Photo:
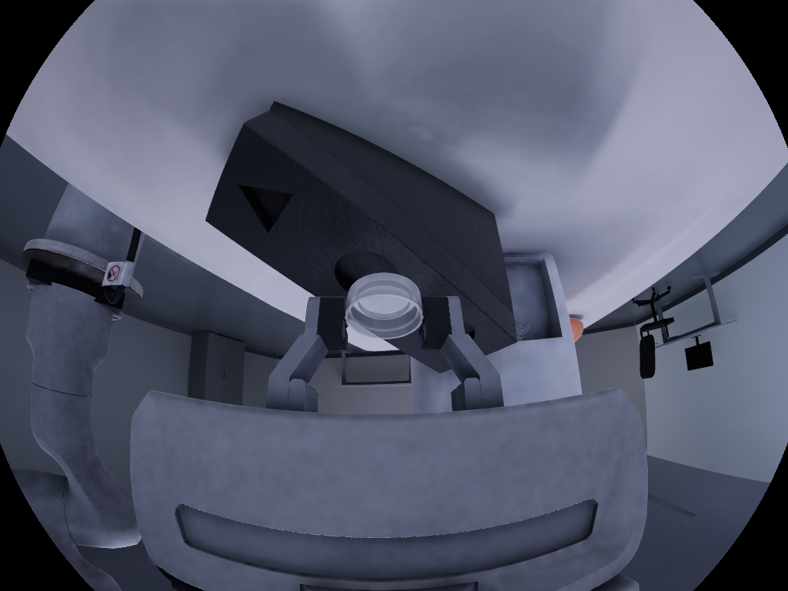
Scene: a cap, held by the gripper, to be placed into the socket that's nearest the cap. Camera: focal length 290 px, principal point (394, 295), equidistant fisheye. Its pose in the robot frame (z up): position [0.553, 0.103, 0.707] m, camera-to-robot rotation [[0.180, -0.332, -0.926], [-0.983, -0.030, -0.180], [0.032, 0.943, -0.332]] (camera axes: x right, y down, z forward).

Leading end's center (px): (384, 296)
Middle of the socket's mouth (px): (366, 277)
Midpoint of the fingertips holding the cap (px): (384, 300)
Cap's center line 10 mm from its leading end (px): (384, 315)
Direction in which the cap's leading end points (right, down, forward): [-0.02, -0.77, 0.63]
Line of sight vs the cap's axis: 51°
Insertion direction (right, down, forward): [0.15, -0.72, 0.68]
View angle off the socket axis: 45°

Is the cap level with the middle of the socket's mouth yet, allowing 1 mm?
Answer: No
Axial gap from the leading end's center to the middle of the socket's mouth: 15.7 mm
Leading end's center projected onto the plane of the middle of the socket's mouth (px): (389, 272)

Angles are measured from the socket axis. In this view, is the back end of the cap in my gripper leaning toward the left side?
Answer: No

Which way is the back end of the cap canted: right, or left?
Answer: It's canted right.

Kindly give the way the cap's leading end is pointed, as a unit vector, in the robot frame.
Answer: [-0.33, -0.07, -0.94]

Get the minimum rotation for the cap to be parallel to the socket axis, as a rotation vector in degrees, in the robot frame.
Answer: [-10, 2, 3]

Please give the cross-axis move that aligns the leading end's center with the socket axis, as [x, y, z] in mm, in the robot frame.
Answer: [-6.8, 10.2, -0.1]

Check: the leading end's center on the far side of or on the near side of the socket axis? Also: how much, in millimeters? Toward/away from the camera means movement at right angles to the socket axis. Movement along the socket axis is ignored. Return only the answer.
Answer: 7.1 mm to the near side

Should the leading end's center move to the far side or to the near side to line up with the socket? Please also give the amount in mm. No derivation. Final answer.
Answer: 7.1 mm to the far side

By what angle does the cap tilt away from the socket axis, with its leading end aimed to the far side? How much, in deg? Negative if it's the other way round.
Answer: -2

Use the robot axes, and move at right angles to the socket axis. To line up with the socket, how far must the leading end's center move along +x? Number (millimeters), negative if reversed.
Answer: -6.8
